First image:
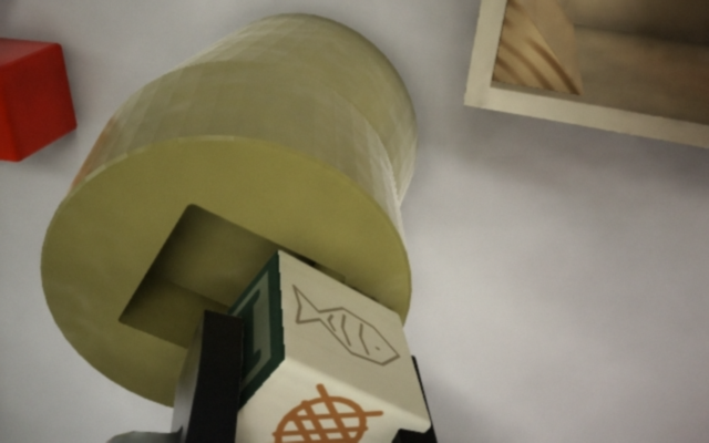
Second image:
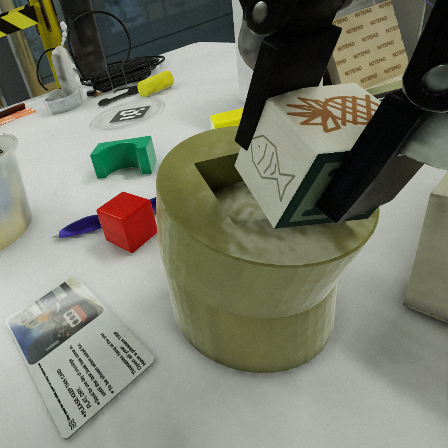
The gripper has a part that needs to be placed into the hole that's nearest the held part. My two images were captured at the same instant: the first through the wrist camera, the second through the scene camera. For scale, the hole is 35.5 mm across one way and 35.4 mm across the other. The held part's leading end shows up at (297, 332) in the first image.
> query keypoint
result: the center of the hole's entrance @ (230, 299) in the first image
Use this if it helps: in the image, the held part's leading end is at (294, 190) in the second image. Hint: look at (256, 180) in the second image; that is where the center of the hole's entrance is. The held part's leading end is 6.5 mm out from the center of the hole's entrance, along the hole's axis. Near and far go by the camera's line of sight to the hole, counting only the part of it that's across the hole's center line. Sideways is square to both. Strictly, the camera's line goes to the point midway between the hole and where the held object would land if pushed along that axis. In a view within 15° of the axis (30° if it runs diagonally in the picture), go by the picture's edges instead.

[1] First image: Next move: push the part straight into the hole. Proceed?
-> Not yet. Tilt the part's tail end 4 degrees left and 4 degrees to the far side, pivoting on its leading end. Twist it 5 degrees counterclockwise, as seen from its tail end. Move the part 14.3 mm left. Then push it straight in.

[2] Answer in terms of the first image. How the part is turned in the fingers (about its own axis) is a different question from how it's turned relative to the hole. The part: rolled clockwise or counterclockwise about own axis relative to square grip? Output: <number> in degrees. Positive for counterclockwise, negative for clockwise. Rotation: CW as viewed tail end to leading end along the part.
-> -15
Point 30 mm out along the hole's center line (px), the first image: (211, 415)
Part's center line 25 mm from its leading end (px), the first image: (304, 426)
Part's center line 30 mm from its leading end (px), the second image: (337, 115)
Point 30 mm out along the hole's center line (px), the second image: (274, 114)
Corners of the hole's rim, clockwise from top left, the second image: (193, 163), (273, 144), (332, 202), (234, 226)
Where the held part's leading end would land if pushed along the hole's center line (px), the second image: (289, 203)
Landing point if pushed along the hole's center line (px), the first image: (298, 310)

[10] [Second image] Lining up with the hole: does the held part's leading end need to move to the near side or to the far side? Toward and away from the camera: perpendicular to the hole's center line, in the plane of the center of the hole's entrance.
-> Far side
